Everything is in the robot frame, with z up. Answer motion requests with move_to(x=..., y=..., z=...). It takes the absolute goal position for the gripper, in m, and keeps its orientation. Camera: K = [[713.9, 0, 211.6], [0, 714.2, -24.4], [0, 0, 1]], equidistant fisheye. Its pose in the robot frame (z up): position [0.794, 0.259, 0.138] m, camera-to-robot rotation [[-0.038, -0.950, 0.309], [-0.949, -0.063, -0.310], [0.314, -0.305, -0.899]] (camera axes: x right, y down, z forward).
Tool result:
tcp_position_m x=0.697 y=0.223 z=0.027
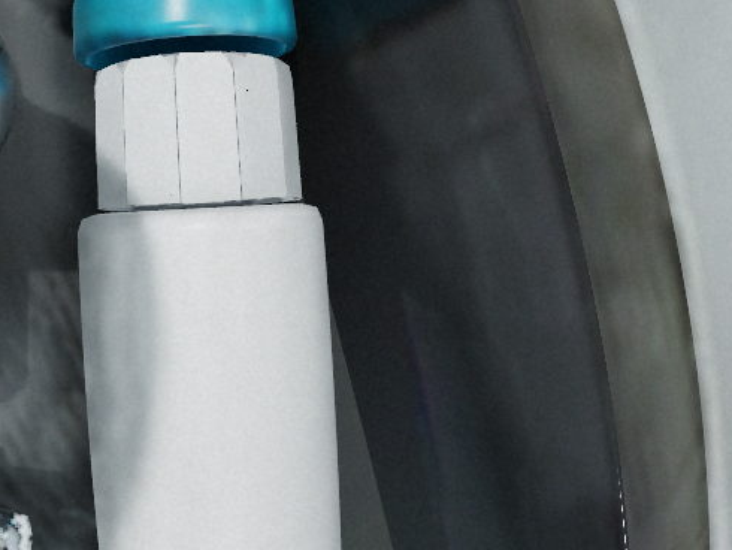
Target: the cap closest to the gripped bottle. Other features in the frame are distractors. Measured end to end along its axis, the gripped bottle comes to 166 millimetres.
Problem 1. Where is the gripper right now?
x=0.697 y=0.223 z=0.027
